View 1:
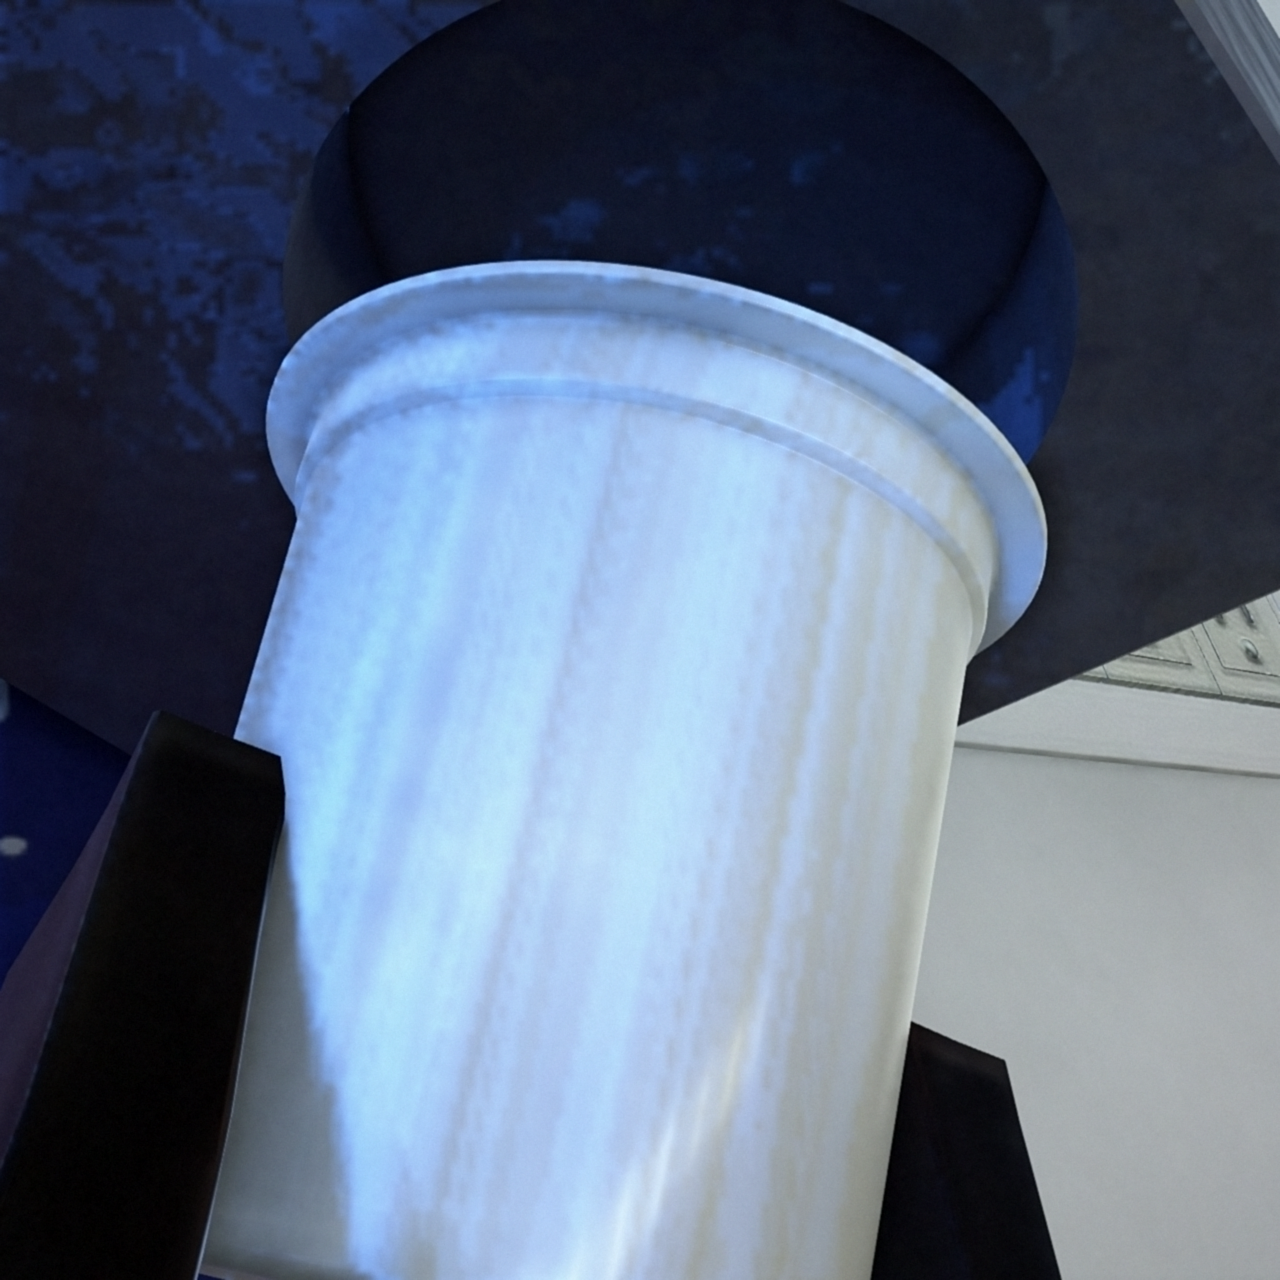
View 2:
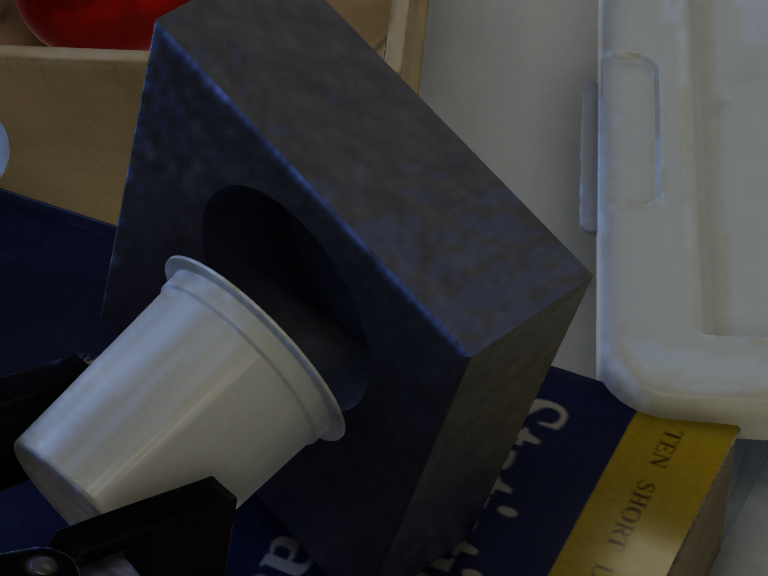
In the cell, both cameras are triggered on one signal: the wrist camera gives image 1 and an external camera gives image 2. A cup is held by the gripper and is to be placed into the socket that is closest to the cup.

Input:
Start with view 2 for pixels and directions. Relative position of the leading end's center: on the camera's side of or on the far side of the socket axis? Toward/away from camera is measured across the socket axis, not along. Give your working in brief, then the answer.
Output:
View 2: leading end at (255, 347), socket at (283, 300)
View 1: leading end at (648, 520), socket at (672, 357)
Let g be the gap along the axis, d the offset away from view 2's camera, and s the offset downward in view 2
s ≈ 5.0 mm
In view 2 it looks 9.3 mm out along the axis: 0.89 g + 0.46 d = 9.3
In view 1 it looks -0.3 mm across the axis (right is positive): -0.91 d + 0.41 s = -0.3
Solving: g = 9.1 mm, d = 2.6 mm
=> Far side
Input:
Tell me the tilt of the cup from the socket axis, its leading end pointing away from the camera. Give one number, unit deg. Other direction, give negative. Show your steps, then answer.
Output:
If it were straight, the cup would be seen about 64° from end-on
It's seen about 76° from end-on
Its back end leans 76 - 64 = 12° away from the camera, so its leading end points towards the camera
=> -12
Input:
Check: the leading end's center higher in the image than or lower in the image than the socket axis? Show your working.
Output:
Leading end at (255, 347), socket at (283, 300)
Gap along the axis ≈ 9.2 mm
Pushed straight in, it lands at (291, 325)
Its miss has a component of 25.8 px down in the image
Scale that way ≈ 5.17 px/mm
Offset = 25.8 / 5.17 = 5.0 mm
=> Lower
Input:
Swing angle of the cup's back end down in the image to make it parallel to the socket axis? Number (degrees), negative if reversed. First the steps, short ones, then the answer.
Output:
Leading end at (255, 347)
30 mm back along its center line: (145, 455)
If it were straight, that would be at (133, 424)
The difference has a component of 32.5 px down in the image
At about 5.33 px/mm, that's 32.5 / 5.33 = 6.1 mm
Its back end leans asin(6.1 / 30) = 12° that way, so its leading end points up in the image
=> -12
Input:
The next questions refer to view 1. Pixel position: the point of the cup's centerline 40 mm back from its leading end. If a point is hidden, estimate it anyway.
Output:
(495, 1186)
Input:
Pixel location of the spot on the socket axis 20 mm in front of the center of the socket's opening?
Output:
(646, 585)
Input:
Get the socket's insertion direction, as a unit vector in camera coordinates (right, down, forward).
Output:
[0.09, -0.75, 0.66]
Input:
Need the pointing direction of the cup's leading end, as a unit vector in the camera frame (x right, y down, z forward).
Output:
[0.20, -0.88, 0.43]
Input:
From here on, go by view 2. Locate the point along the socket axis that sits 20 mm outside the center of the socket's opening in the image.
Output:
(203, 349)
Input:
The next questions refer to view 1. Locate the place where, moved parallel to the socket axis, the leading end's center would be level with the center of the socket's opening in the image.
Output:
(659, 424)
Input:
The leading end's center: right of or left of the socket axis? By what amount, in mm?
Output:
Left, 0.3 mm
